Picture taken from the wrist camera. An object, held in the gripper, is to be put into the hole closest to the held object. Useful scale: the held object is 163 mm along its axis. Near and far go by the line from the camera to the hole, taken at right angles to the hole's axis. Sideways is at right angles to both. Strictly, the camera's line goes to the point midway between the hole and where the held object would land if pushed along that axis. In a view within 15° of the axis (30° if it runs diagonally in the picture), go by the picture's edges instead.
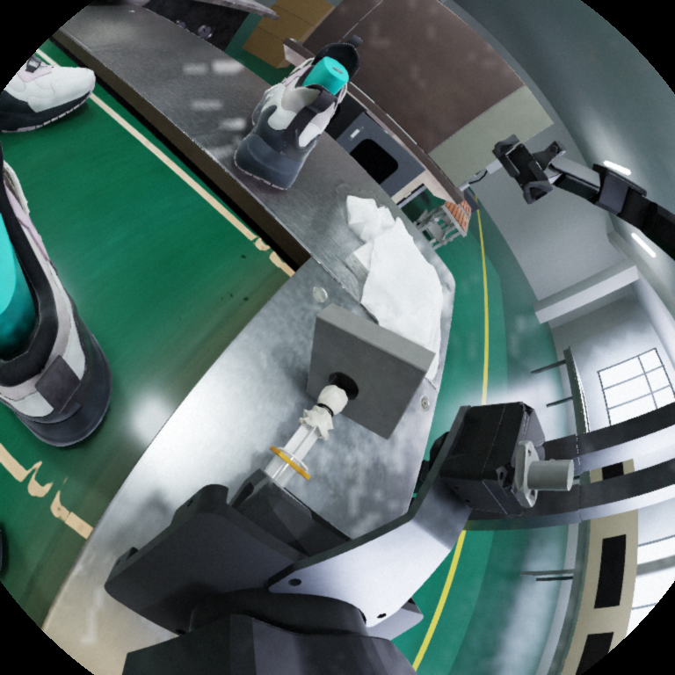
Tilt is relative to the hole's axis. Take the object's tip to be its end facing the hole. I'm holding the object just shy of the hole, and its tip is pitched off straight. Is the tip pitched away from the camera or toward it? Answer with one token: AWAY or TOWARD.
TOWARD

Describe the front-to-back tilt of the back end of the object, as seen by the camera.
Leaning away from the camera

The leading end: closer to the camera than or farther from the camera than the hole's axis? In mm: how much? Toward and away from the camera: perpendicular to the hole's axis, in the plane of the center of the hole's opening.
farther, 3 mm

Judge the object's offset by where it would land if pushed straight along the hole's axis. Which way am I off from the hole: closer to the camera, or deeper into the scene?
Deeper into the scene.

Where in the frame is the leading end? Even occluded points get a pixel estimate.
[339, 390]

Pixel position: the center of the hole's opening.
[343, 386]

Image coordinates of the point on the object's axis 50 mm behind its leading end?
[299, 446]

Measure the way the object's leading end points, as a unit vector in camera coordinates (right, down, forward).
[0.51, -0.61, 0.60]

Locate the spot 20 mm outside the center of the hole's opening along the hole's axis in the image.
[328, 404]

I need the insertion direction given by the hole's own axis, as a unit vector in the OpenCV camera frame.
[0.51, -0.50, 0.70]

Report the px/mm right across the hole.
1.4

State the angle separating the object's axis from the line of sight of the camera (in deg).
61.3°

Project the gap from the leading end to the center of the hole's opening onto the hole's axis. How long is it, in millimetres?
3 mm

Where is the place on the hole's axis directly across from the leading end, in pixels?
[341, 388]

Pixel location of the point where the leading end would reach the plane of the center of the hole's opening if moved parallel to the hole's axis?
[341, 388]

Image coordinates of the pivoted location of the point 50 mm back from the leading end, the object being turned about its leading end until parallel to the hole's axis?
[298, 440]

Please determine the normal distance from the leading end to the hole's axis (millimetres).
3 mm
